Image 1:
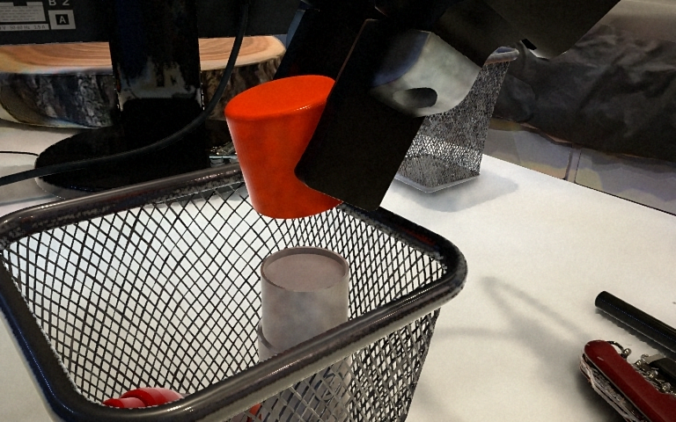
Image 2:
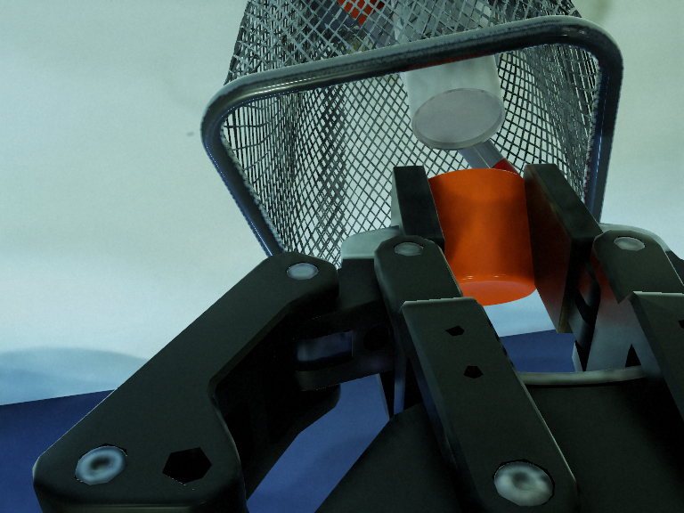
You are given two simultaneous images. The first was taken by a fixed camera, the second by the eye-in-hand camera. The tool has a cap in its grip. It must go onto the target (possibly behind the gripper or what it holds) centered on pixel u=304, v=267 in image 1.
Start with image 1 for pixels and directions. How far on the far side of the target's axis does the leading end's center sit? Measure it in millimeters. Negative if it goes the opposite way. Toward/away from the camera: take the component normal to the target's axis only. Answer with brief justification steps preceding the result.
Image 1: leading end at (304, 190), target at (304, 267)
Image 2: leading end at (468, 191), target at (458, 121)
Let g be the gap along the axis, d the offset away from image 1's camera, and s the offset to the right in image 1
s ≈ -0.1 mm
In image 1 it looks 19.1 mm out along the axis: 0.86 g + 0.51 d = 19.1
In image 2 it looks 16.5 mm out along the axis: 0.76 g - 0.4 d - 0.51 s = 16.5
Solving: g = 21.9 mm, d = 0.5 mm
Answer: 0.5
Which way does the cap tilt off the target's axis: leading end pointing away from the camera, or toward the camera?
Away
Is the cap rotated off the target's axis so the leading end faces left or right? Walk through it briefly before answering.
Leading end at (304, 190)
20 mm back along its center line: (286, 115)
If it were straight, that would be at (305, 111)
The difference has a component of 19.1 px left
At about 4.3 px/mm, that's 19.1 / 4.3 = 4.4 mm
Its rear end leans asin(4.4 / 20) = 13° that way, so its leading end points right
Answer: Right
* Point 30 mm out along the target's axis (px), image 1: (305, 160)
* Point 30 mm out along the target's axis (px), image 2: (475, 219)
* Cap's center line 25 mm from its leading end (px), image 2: (477, 293)
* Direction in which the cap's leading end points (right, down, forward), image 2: [-0.03, -0.95, 0.30]
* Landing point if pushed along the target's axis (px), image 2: (456, 120)
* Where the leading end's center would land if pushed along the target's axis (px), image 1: (304, 266)
